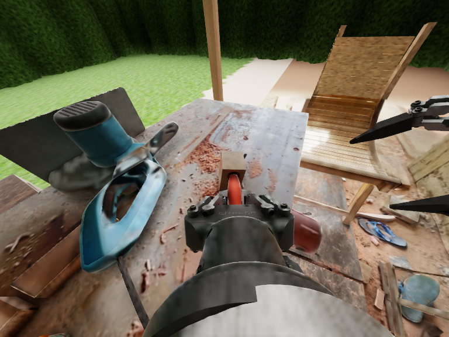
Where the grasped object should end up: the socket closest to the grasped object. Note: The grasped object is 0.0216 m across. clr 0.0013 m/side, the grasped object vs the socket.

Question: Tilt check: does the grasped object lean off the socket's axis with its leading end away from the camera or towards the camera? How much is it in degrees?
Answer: Towards, 5 degrees
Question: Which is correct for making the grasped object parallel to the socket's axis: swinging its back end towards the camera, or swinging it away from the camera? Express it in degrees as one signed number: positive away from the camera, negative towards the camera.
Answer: -5
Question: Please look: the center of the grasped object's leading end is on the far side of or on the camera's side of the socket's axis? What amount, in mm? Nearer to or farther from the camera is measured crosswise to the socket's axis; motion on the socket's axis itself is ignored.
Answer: Hard to tell from this view: somewhere between 2.0 mm to the camera's side and 10.0 mm to the far side. I'd look again from closer, or from another side.
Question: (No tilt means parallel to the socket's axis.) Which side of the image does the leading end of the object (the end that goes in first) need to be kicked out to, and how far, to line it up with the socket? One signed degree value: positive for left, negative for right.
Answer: 4°
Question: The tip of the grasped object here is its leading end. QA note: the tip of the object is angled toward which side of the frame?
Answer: Right
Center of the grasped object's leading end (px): [233, 176]
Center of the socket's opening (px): [233, 175]
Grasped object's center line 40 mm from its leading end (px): [234, 197]
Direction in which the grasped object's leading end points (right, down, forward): [-0.01, -0.81, 0.58]
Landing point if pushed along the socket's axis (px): [233, 175]
